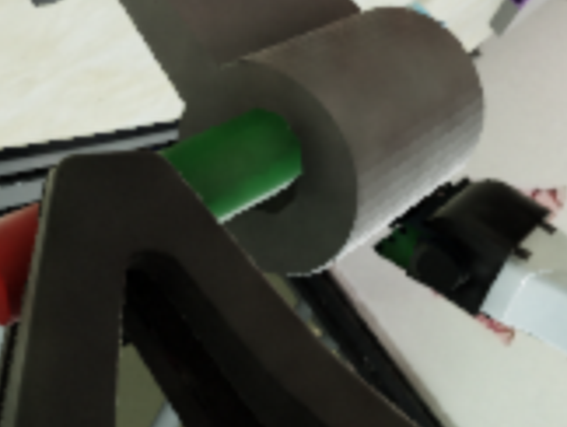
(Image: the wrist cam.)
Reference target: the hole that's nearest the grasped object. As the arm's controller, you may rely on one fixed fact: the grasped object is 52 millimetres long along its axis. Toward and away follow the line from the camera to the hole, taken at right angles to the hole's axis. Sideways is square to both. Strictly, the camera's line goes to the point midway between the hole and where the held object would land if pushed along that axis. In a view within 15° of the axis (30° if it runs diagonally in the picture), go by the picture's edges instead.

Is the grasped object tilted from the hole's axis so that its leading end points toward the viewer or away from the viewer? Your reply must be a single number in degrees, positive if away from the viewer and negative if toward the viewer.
-9
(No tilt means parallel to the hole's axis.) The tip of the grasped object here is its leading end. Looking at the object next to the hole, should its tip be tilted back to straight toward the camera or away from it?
Its tip should be tilted back away from the camera.
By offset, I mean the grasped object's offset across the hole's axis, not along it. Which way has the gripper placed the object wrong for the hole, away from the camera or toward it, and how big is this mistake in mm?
Toward the camera, 5.6 mm.
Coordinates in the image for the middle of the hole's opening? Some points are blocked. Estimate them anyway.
(261, 173)
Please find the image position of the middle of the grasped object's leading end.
(273, 146)
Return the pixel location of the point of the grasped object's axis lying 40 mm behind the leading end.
(50, 252)
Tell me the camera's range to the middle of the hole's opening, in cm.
15.1 cm
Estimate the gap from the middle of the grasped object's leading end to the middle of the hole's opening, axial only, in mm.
0.9 mm
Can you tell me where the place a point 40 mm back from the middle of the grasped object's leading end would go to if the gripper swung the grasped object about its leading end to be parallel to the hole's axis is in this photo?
(71, 240)
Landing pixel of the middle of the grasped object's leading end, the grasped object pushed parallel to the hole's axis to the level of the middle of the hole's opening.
(277, 144)
